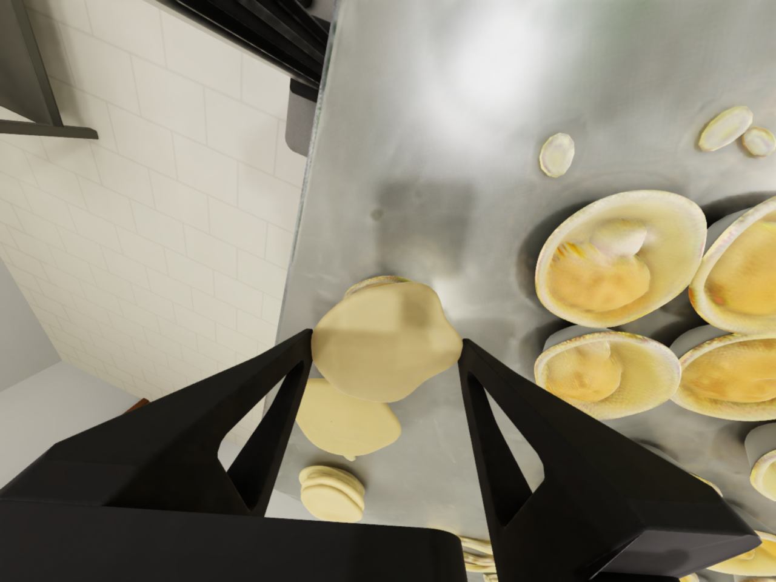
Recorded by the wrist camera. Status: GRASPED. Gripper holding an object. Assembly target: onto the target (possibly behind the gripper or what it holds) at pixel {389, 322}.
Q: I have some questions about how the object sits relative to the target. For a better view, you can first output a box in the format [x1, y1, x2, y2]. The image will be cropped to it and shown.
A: [280, 220, 490, 430]
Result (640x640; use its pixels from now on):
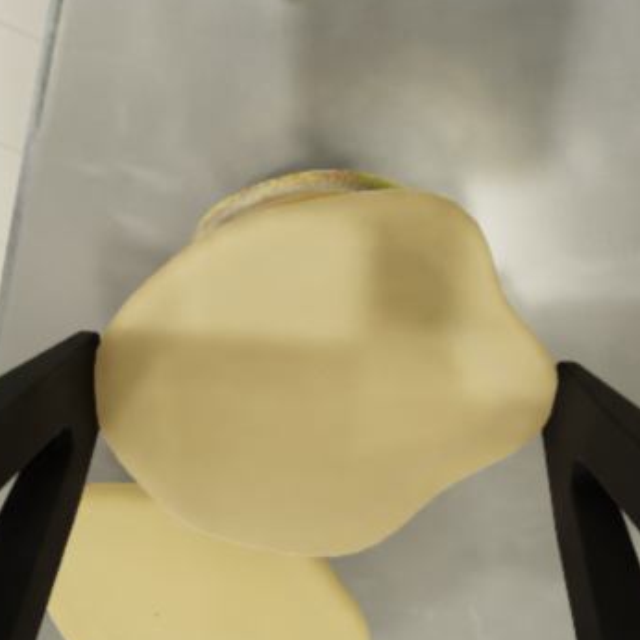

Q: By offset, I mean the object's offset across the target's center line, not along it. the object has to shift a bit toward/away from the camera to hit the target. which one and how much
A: toward, 1.3 mm

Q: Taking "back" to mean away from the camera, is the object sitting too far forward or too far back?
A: too far back

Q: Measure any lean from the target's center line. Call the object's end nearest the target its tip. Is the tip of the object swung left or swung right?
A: It's swung left.

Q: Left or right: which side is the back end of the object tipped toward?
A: Right
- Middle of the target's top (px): [332, 312]
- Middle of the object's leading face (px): [336, 361]
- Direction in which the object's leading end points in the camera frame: [0.03, -0.48, 0.87]
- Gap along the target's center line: 9.4 mm
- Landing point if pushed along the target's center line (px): [349, 325]
